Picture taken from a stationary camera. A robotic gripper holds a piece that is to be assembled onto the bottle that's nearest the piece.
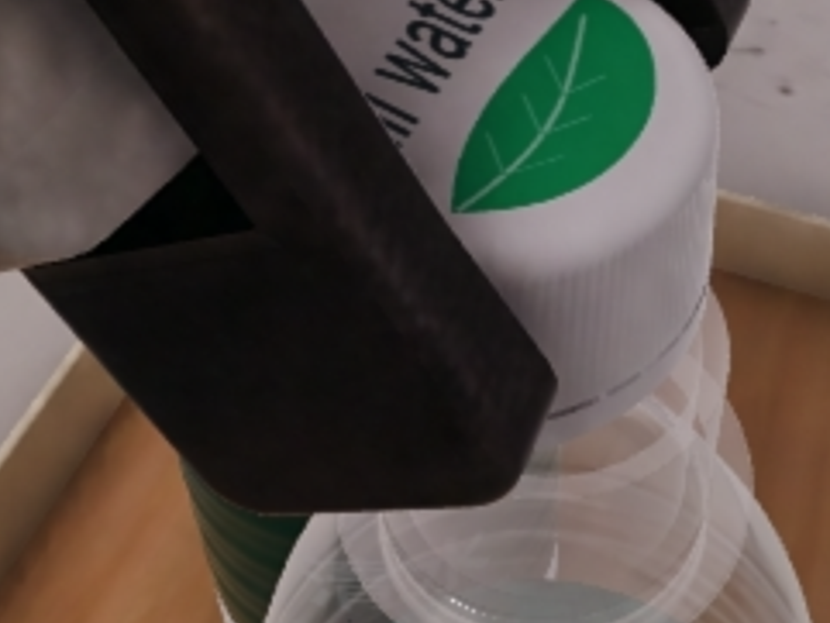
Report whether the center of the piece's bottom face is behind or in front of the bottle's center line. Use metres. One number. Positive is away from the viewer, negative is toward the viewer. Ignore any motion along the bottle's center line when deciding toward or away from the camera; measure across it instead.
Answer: 0.0025

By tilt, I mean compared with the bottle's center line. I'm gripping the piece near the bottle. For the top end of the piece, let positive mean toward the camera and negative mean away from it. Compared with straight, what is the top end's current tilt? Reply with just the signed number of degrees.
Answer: -3.8

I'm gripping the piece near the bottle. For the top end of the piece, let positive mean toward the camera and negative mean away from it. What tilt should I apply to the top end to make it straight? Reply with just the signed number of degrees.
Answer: 3.8

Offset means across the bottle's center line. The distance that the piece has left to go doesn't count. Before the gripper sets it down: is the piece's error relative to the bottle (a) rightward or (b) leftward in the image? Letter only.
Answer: b
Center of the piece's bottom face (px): (469,262)
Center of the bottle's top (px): (548,337)
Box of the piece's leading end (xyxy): [227, 104, 706, 462]
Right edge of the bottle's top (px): (731,335)
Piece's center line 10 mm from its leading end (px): (468,156)
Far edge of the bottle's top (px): (544,198)
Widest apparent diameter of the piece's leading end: 482 px
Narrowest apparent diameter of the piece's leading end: 357 px
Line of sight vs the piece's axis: 42.8°
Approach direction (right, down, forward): [-0.03, 0.72, 0.69]
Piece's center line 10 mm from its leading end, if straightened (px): (466,163)
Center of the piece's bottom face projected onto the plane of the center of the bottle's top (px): (470,309)
